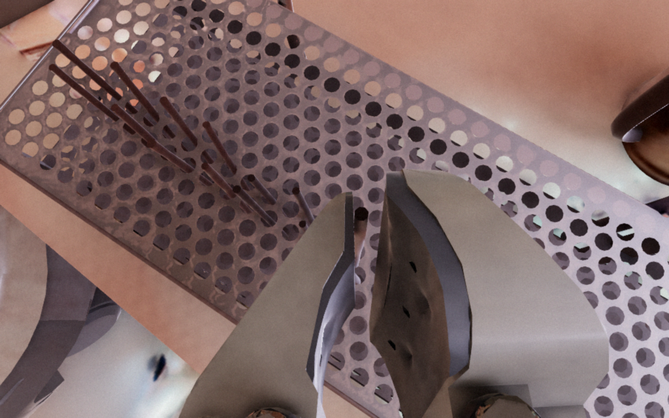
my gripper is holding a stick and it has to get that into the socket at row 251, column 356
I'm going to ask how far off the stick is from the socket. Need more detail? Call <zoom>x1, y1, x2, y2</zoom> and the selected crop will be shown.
<zoom>290, 220, 390, 320</zoom>
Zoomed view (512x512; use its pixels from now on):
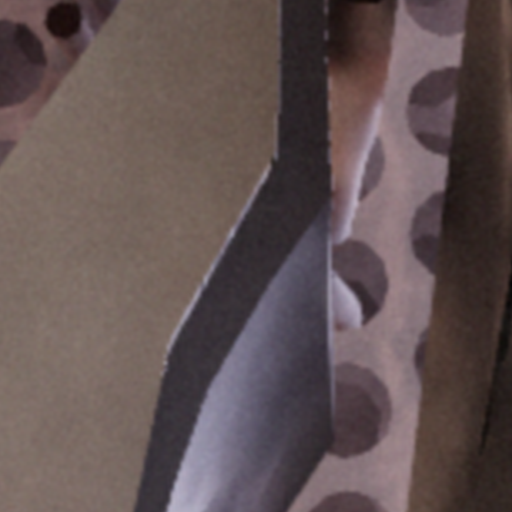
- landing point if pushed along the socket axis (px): (331, 231)
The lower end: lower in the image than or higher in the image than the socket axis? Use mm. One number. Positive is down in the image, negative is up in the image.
6.3
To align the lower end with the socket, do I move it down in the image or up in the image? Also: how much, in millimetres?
6.3 mm up
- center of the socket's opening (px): (339, 160)
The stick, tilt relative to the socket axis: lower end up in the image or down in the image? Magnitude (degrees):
1.6 degrees up
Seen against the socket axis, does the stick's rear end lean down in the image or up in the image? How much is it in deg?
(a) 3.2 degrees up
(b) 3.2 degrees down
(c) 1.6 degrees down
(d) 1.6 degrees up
c
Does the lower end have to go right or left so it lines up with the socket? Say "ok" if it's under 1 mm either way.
ok
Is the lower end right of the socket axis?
no
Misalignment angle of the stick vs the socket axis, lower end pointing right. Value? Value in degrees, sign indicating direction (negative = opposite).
-0.3
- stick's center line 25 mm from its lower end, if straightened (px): (334, 191)
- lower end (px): (332, 226)
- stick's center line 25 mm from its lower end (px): (335, 200)
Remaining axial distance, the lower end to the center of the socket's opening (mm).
Unclear when looking along the axis: probably 0 to 20 mm. A look from the side would settle it.
